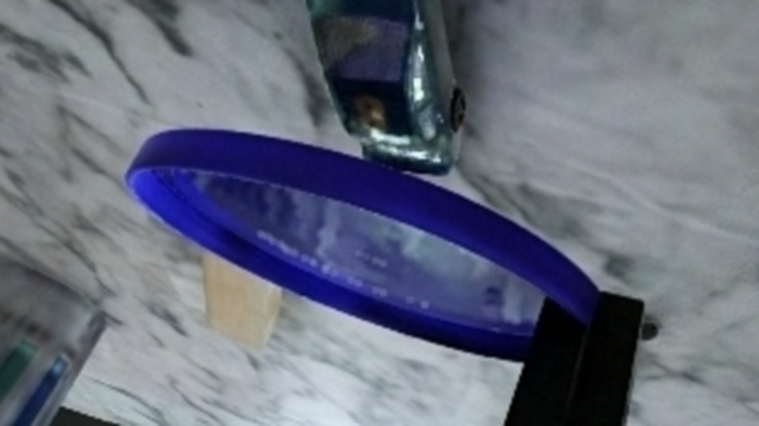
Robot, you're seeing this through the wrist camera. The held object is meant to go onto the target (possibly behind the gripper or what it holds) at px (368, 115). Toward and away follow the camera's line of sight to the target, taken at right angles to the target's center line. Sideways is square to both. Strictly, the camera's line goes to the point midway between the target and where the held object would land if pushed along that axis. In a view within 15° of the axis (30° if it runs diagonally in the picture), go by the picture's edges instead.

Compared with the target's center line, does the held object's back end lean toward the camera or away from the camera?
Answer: Away

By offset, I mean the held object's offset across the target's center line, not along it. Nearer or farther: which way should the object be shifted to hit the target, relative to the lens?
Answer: Nearer

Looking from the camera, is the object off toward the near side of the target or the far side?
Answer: Far side

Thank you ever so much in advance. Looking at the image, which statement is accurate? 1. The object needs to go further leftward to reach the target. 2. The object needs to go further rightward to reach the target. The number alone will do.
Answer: 1

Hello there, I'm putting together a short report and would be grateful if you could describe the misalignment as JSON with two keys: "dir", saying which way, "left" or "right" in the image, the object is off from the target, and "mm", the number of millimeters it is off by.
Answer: {"dir": "right", "mm": 11.7}
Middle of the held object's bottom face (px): (373,243)
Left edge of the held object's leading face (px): (148,154)
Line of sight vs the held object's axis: 76°
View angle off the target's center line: 53°
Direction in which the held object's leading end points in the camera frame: [0.30, -0.82, 0.49]
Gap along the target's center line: 2.46 cm
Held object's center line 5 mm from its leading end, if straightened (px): (363,266)
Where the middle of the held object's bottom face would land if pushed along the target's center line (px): (417,144)
